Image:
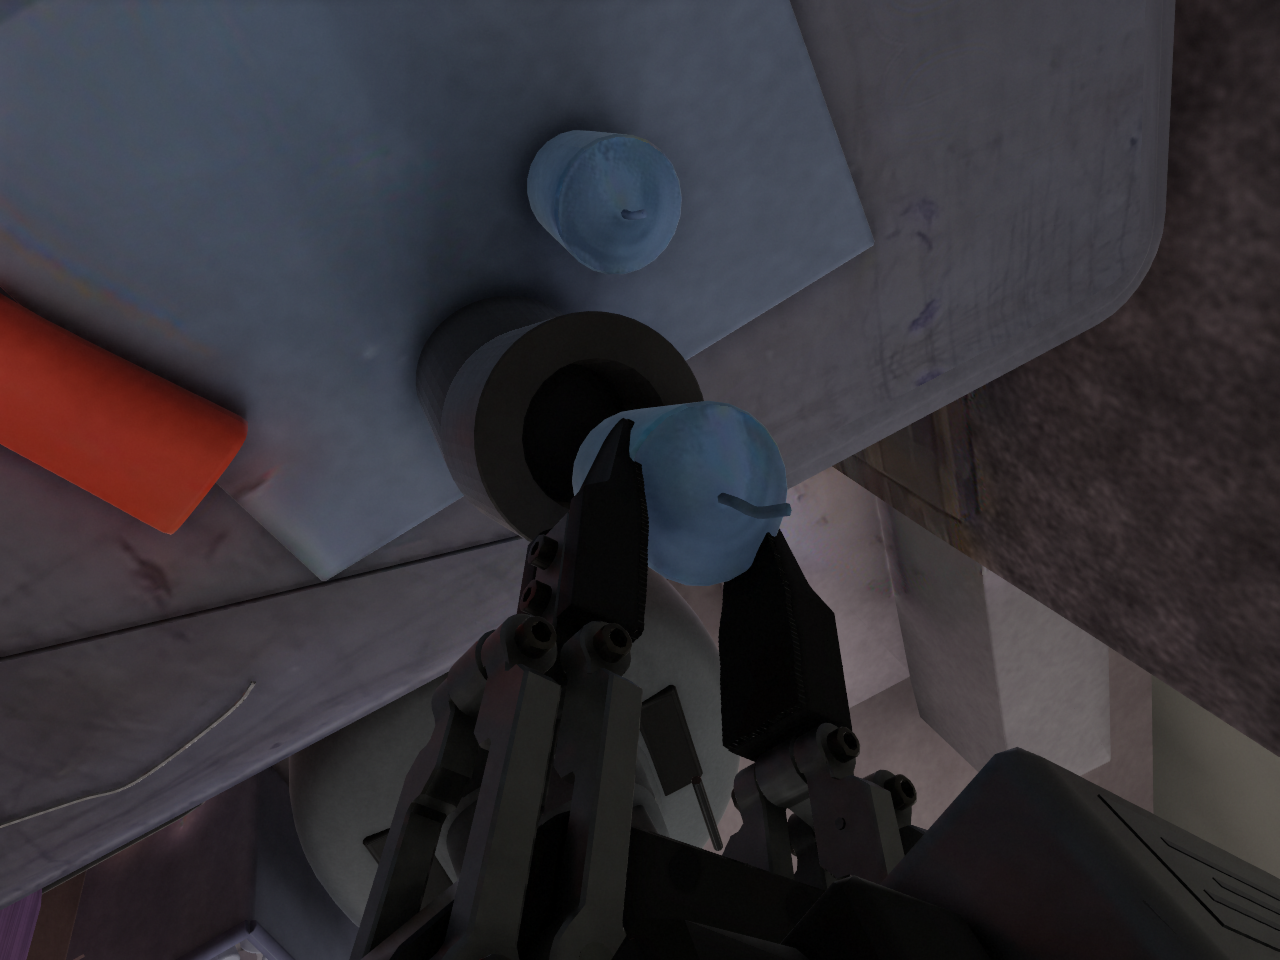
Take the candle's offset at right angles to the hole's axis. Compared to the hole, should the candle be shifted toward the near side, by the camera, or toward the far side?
Toward the near side, 9.7 mm.
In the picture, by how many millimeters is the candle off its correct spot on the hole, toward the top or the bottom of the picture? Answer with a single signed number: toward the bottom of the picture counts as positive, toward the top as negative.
+8.3 mm
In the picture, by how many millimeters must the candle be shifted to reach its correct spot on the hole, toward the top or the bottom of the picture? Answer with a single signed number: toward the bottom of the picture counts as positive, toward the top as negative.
-8.3 mm
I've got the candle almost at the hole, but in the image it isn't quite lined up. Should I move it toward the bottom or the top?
top
